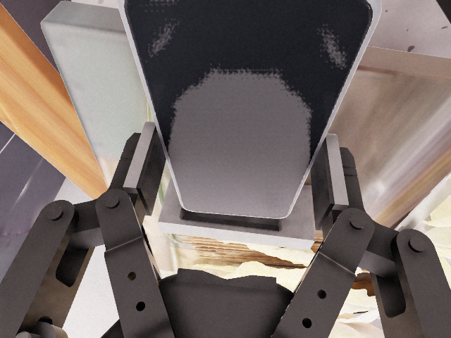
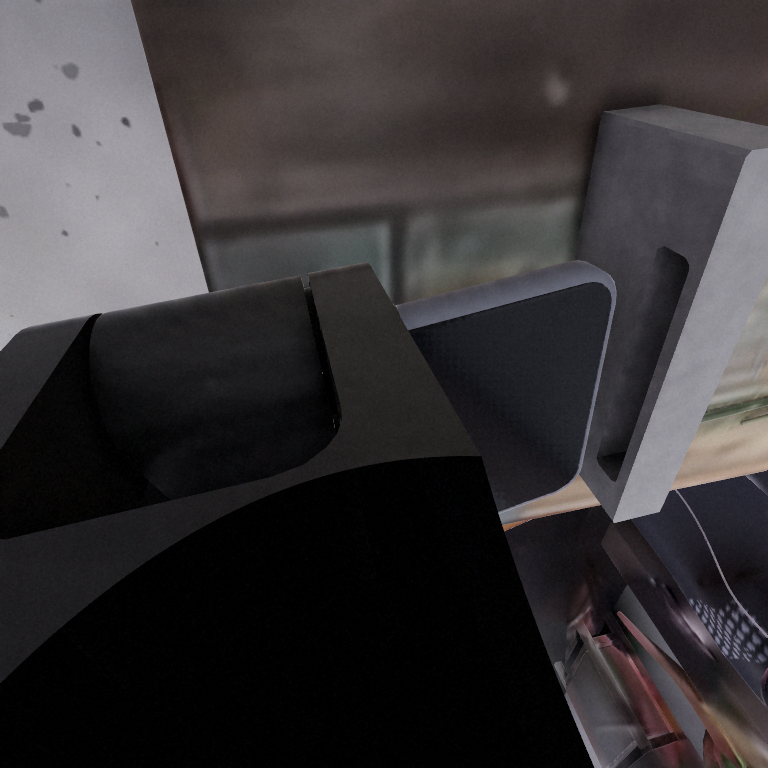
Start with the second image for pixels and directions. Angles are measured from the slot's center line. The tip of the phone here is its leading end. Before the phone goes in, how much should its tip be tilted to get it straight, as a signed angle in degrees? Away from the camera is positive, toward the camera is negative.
-3.5°
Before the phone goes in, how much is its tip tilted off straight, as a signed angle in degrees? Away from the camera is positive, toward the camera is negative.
+3.5°
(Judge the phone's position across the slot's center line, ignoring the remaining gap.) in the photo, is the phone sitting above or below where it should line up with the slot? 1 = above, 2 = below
1
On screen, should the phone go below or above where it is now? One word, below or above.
below
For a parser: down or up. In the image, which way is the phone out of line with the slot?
up
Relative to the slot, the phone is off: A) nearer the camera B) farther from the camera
A
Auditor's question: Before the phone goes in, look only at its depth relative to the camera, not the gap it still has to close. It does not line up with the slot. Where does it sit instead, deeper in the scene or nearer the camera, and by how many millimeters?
Nearer the camera, 1.6 mm
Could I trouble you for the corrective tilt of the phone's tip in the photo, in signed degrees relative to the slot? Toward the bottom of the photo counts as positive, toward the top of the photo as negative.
+5.1°
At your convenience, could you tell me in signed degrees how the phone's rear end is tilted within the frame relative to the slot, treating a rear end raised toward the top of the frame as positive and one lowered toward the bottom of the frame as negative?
-5.1°
